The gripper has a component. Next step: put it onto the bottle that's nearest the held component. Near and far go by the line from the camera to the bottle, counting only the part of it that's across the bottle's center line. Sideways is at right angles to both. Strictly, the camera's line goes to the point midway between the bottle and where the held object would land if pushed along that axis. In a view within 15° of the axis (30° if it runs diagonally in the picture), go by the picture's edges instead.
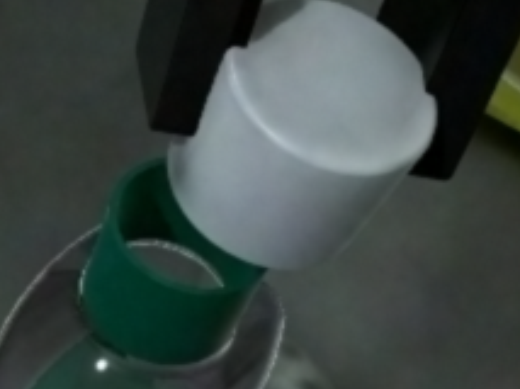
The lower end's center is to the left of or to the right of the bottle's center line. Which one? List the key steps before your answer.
Lower end at (264, 183), bottle at (193, 223)
Gap along the axis ≈ 6.3 mm
Pushed straight on, it lands at (247, 217)
Its miss has a component of 45.9 px to the right
Scale that way ≈ 8.59 px/mm
Offset = 45.9 / 8.59 = 5.3 mm
=> Right
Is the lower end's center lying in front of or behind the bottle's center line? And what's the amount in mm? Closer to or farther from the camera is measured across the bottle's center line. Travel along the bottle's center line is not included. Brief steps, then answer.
Lower end at (264, 183), bottle at (193, 223)
Gap along the axis ≈ 6.3 mm
Pushed straight on, it lands at (247, 217)
Its miss has a component of 27.7 px away from the viewer
Scale that way ≈ 6.48 px/mm
Offset = 27.7 / 6.48 = 4.3 mm
=> 4.3 mm behind
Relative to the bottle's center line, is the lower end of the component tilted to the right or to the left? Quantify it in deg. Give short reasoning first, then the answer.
Lower end at (264, 183)
10 mm back along its center line: (301, 128)
If it were straight, that would be at (293, 124)
The difference has a component of 8.7 px to the right
At about 9.44 px/mm, that's 8.7 / 9.44 = 0.9 mm
Its rear end leans asin(0.9 / 10) = 5° that way, so its lower end points to the left
=> 5° left
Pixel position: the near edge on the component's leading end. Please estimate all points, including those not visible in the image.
(230, 255)
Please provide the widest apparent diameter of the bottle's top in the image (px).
174
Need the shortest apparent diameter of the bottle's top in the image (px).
132
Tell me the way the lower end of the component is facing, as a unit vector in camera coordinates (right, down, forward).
[-0.22, 0.48, 0.85]
